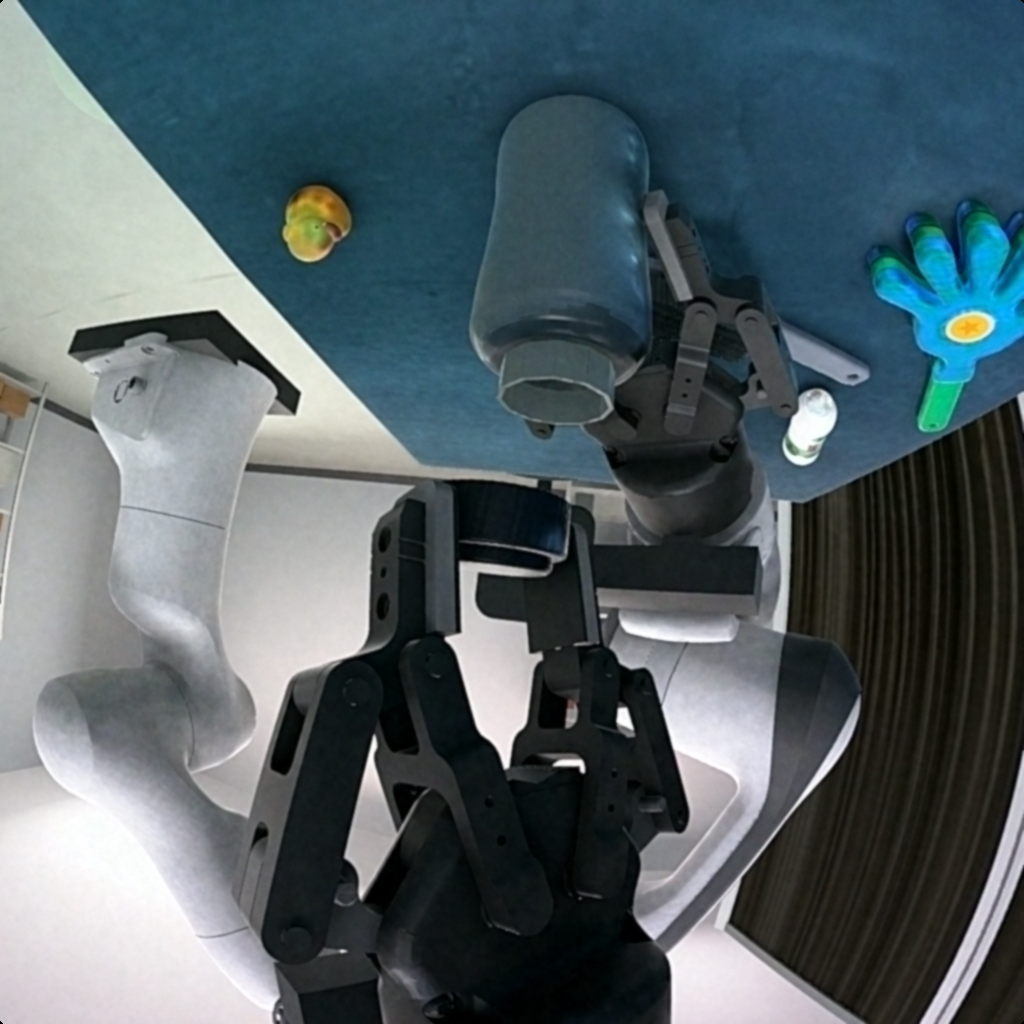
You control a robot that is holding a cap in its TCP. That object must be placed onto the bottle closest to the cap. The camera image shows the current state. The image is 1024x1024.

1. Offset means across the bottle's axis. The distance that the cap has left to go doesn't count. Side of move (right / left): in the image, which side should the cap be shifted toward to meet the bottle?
Right
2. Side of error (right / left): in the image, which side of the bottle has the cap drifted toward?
Left
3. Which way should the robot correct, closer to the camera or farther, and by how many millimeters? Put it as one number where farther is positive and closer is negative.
+3.1 mm
